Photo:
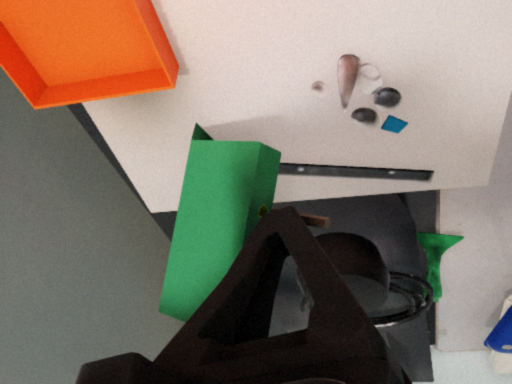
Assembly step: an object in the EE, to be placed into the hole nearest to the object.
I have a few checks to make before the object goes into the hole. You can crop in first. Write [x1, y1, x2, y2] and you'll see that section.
[210, 140, 360, 290]
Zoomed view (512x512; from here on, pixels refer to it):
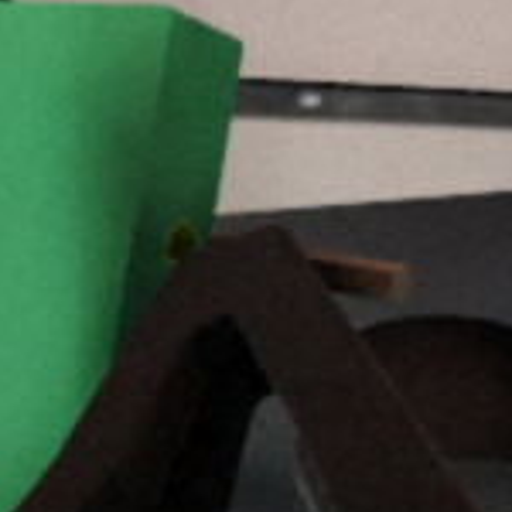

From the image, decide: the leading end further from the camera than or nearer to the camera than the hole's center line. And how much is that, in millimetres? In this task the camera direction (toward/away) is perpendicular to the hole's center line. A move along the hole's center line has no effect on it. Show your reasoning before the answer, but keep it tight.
Leading end at (215, 251), hole at (181, 245)
Gap along the axis ≈ 7.8 mm
Pushed straight in, it lands at (163, 244)
Its miss has a component of 17.8 px nearer to the camera
Scale that way ≈ 4.45 px/mm
Offset = 17.8 / 4.45 = 4.0 mm
=> 4.0 mm nearer

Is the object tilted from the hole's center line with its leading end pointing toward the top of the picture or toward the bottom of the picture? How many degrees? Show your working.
Leading end at (215, 251)
20 mm back along its center line: (350, 275)
If it were straight, that would be at (362, 273)
The difference has a component of 3.5 px toward the bottom of the picture
At about 8.86 px/mm, that's 3.5 / 8.86 = 0.4 mm
Its back end leans asin(0.4 / 20) = 1° that way, so its leading end points toward the top of the picture
=> 1° up

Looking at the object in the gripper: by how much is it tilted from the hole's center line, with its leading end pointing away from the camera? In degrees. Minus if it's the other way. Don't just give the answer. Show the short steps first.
If it were straight, the object would be seen about 57° from end-on
It's seen about 50° from end-on
Its back end leans 57 - 50 = 7° nearer to the camera, so its leading end points further from the camera
=> 7
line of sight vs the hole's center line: 56°
